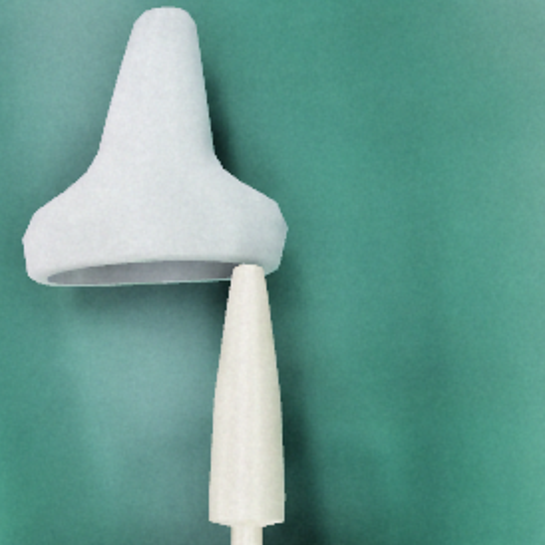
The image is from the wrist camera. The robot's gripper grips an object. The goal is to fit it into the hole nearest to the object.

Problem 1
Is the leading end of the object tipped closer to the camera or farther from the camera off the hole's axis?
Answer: farther

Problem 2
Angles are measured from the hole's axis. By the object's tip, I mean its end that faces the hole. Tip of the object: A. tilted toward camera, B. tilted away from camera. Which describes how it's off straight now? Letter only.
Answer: B

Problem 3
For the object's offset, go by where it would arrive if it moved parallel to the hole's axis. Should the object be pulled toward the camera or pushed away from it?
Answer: pushed

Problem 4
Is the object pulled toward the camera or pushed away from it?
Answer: pulled
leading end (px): [248, 269]
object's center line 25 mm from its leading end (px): [246, 526]
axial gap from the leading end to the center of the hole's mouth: 1.6 mm
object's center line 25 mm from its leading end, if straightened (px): [242, 523]
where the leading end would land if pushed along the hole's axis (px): [248, 254]
